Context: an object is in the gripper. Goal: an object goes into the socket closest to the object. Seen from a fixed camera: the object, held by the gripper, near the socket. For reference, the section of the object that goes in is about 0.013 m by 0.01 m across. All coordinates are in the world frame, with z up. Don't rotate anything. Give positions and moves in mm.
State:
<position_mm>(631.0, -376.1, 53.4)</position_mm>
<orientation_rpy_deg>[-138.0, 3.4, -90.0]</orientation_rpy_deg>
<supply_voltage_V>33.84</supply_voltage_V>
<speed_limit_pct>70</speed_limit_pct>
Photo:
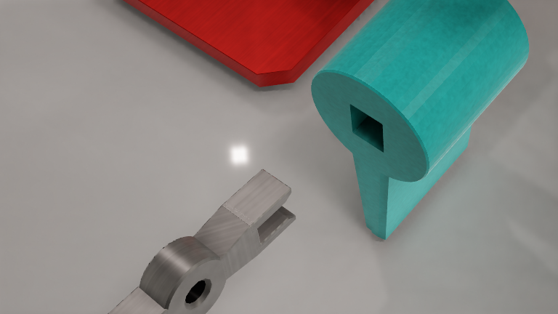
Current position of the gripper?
(631.0, -376.1, 53.4)
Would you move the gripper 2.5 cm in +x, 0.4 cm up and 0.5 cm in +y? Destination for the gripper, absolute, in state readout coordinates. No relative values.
(656.0, -371.1, 57.4)
